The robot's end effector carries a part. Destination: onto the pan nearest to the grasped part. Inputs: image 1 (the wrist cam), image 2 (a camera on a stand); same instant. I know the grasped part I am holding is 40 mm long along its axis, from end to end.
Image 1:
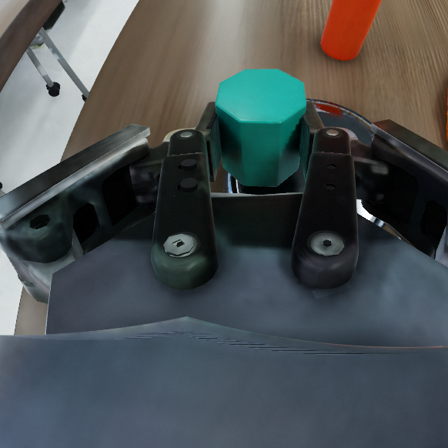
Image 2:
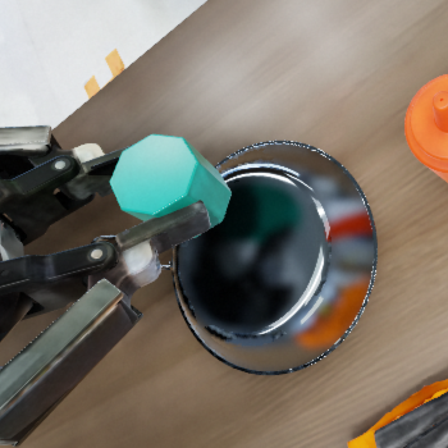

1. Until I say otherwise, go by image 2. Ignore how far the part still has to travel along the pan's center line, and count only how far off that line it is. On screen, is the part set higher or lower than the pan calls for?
higher

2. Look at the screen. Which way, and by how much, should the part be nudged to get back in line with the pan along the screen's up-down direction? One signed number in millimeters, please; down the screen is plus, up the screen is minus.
+21.4 mm

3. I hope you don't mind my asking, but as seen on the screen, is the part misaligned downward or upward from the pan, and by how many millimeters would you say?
Upward, 21.4 mm

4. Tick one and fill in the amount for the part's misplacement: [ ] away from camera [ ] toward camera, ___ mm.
Away from camera, 23.0 mm

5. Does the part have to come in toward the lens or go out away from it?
in

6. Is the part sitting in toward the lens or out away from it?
out

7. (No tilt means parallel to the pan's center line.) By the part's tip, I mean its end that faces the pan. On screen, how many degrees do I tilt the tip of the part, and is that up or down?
12°, up

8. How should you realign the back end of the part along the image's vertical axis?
Tilt it down

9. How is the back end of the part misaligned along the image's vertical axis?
Tilted up

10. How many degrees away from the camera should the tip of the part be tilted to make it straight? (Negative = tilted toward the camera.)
-11°

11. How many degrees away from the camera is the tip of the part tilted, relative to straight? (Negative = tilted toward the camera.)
11°
